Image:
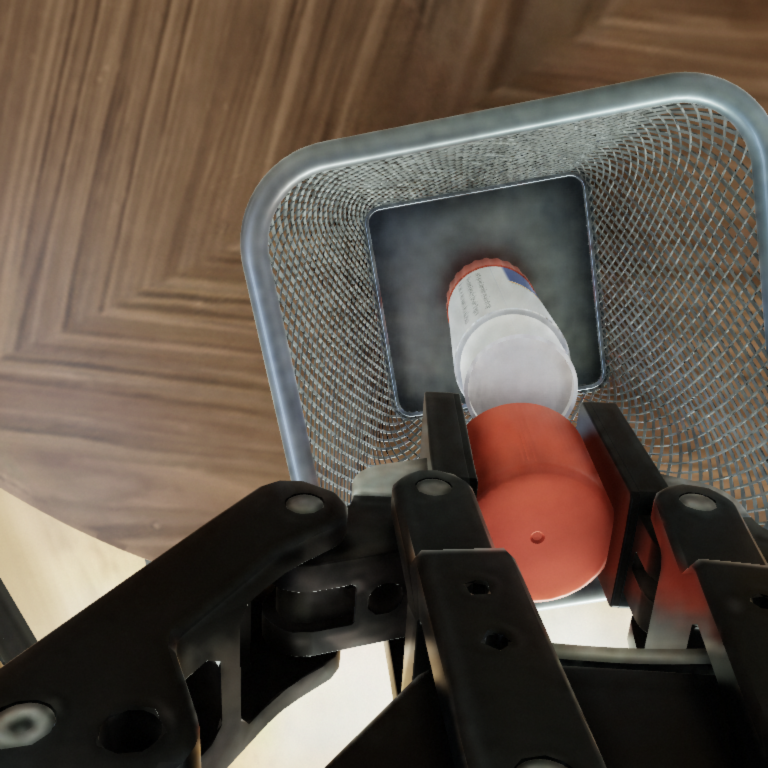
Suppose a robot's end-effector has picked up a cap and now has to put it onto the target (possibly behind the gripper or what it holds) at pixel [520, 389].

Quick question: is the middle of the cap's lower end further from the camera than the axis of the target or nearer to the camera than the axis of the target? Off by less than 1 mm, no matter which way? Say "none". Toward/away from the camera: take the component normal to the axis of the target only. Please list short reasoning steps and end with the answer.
Leading end at (517, 466), target at (520, 389)
Gap along the axis ≈ 13.5 mm
Pushed straight on, it lands at (510, 442)
Its miss has a component of 47.7 px further from the camera
Scale that way ≈ 4.63 px/mm
Offset = 47.7 / 4.63 = 10.3 mm
Answer: further

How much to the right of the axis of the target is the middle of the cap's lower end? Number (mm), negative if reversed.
-5.2

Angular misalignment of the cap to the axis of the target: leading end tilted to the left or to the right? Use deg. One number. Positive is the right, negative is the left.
0

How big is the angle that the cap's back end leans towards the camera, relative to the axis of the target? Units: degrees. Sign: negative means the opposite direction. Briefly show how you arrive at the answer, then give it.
If it were straight, the cap would be seen about 22° from end-on
It's seen about 28° from end-on
Its back end leans 28 - 22 = 6° further from the camera, so its leading end points nearer to the camera
Answer: -6
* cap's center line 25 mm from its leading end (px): (536, 535)
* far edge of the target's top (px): (536, 440)
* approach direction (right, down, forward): [0.05, -0.28, 0.96]
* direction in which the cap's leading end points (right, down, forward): [0.01, -0.37, 0.93]
